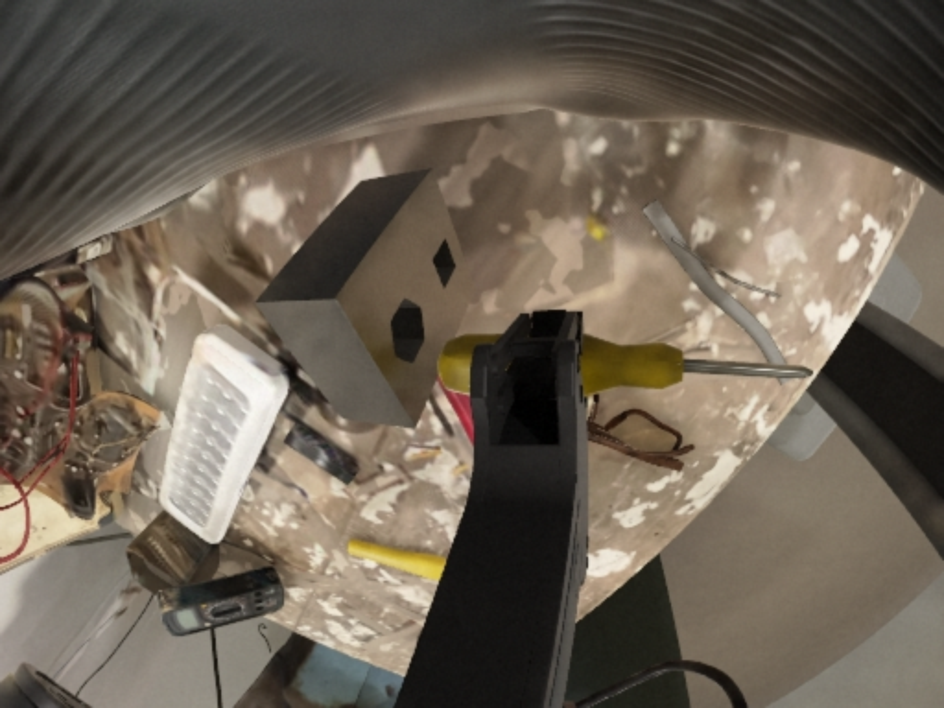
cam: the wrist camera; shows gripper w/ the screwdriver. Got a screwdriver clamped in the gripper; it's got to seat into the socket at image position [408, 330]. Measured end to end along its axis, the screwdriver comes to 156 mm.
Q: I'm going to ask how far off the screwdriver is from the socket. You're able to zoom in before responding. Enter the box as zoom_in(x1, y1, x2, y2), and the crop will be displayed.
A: zoom_in(300, 200, 700, 600)
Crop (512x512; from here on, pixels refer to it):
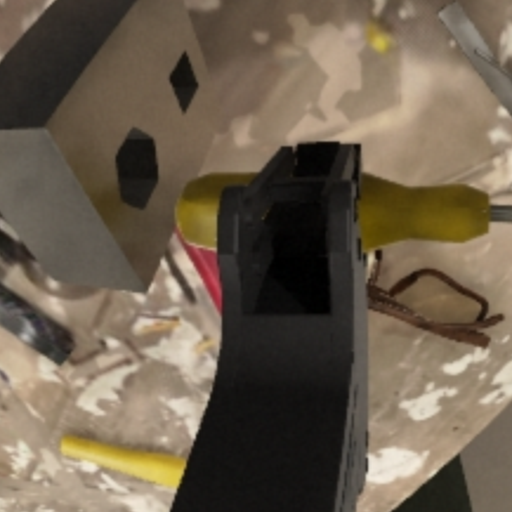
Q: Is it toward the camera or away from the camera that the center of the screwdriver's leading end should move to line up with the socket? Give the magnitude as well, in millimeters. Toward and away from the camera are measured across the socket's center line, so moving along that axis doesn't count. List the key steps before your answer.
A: Leading end at x=182, y=212, socket at x=138, y=168
Gap along the axis ≈ 10.3 mm
Pushed straight in, it lands at x=155, y=211
Its miss has a component of 18.8 px away from the camera
Scale that way ≈ 1.51 px/mm
Offset = 18.8 / 1.51 = 12.5 mm
=> Toward, 12.5 mm
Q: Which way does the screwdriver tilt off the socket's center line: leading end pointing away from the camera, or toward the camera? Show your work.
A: If it were straight, the screwdriver would be seen about 63° from end-on
It's seen about 66° from end-on
Its rear end leans 66 - 63 = 3° away from the camera, so its leading end points toward the camera
=> Toward
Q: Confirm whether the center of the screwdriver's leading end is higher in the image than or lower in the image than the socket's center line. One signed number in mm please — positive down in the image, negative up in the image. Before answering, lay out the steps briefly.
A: Leading end at x=182, y=212, socket at x=138, y=168
Gap along the axis ≈ 10.3 mm
Pushed straight in, it lands at x=155, y=211
Its miss has a component of 41.7 px down in the image
Scale that way ≈ 3.01 px/mm
Offset = 41.7 / 3.01 = 13.9 mm
=> 13.9
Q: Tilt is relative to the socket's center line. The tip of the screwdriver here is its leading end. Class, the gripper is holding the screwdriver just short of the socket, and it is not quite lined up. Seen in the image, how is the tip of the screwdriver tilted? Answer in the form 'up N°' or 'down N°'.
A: down 2°
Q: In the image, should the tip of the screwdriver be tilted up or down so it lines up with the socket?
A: up
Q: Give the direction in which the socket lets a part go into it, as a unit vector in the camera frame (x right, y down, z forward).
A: [-0.92, -0.04, 0.39]
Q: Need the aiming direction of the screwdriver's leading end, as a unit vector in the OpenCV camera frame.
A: [-0.94, 0.00, 0.35]
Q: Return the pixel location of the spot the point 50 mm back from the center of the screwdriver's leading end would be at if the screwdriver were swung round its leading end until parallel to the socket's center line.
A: x=330, y=221
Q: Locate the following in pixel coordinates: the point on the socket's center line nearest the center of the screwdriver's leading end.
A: x=166, y=169
